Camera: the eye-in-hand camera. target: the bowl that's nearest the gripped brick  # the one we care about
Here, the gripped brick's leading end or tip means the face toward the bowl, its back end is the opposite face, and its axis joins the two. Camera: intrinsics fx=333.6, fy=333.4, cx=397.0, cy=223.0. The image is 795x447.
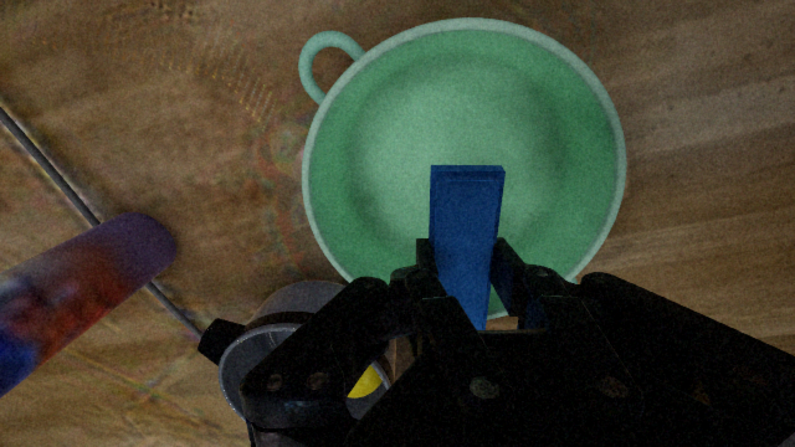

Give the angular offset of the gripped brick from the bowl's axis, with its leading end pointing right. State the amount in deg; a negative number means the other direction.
0
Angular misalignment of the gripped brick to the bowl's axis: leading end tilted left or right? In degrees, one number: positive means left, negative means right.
0
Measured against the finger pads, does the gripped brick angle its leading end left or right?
right
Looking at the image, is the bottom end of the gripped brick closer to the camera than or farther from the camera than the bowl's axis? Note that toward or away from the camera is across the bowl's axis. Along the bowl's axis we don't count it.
farther
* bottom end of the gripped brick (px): [459, 255]
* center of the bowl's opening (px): [455, 202]
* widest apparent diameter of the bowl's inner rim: 311 px
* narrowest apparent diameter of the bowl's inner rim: 284 px
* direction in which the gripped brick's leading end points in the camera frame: [0.09, -0.44, 0.89]
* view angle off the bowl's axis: 23°
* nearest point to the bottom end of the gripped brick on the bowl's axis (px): [456, 205]
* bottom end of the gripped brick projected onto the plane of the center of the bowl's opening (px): [458, 251]
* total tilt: 0°
